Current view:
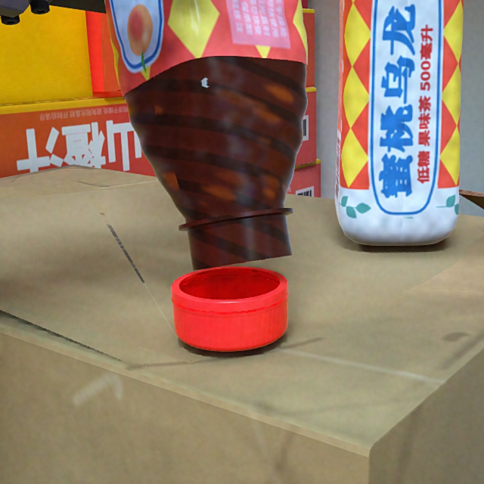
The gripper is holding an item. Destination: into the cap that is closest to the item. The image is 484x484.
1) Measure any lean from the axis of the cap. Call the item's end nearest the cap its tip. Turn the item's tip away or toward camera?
away

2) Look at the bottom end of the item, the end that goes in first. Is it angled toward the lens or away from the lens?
toward

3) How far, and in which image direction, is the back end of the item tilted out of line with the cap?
7° to the left

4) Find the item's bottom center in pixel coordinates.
[242, 263]

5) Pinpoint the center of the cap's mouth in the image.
[229, 283]

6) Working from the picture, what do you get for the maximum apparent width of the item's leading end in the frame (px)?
100

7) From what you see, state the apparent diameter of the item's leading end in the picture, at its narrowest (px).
1

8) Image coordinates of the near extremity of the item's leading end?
[241, 262]

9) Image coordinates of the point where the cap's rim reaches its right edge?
[280, 281]

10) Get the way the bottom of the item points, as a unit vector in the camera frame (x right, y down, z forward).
[0.15, 0.99, -0.04]

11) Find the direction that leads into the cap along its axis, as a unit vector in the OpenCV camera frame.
[0.03, 0.97, 0.25]

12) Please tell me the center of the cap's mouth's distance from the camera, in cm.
24.8 cm

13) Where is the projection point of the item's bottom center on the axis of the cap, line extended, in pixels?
[228, 262]

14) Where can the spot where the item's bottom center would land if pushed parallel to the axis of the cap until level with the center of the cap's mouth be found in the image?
[243, 283]
